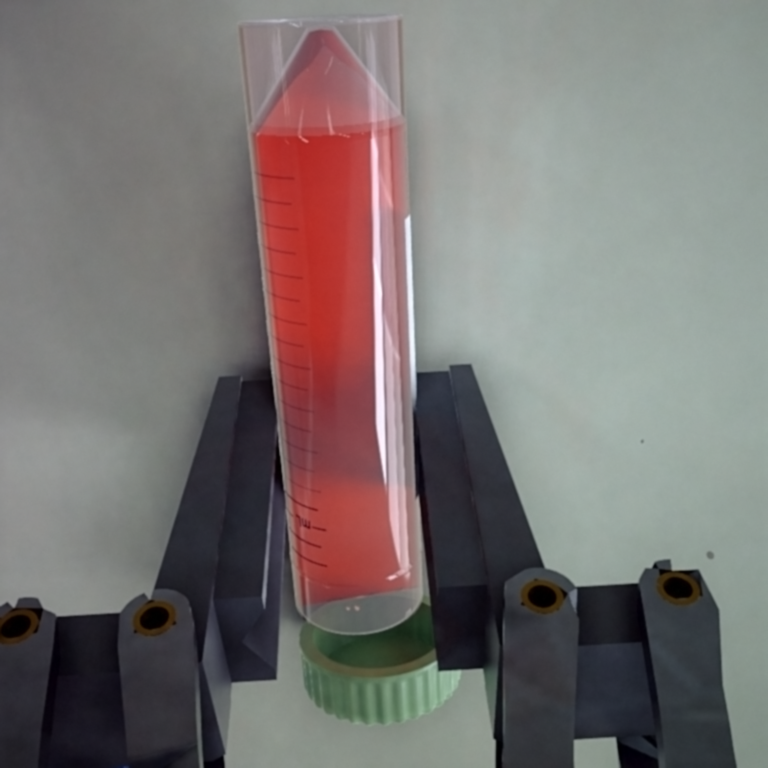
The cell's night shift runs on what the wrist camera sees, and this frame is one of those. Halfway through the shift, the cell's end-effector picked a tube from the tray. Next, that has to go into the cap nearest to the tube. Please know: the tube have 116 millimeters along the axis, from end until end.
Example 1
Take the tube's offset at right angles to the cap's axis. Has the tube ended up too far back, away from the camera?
Yes
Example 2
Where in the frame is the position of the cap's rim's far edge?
[375, 596]
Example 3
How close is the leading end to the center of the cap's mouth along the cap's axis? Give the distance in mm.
6 mm
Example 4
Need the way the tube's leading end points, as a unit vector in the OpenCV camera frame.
[0.04, 0.91, 0.41]
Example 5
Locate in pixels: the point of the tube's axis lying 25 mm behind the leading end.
[352, 495]
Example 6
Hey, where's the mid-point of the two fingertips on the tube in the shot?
[348, 420]
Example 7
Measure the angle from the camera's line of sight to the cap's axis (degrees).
58
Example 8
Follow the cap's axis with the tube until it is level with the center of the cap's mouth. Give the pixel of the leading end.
[361, 620]
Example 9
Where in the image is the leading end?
[359, 594]
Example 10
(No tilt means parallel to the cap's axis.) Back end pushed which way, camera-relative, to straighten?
Away from the camera.
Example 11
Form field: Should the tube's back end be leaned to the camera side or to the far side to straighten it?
The back end should be leaned 7° to the far side.
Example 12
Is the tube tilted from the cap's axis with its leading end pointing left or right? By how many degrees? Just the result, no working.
1 degree left
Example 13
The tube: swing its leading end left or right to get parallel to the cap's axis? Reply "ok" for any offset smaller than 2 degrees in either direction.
ok
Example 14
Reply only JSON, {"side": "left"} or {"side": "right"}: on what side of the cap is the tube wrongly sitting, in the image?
{"side": "left"}
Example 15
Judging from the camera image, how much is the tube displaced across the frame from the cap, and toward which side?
4 mm toward the left
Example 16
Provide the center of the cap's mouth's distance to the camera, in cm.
19.9 cm
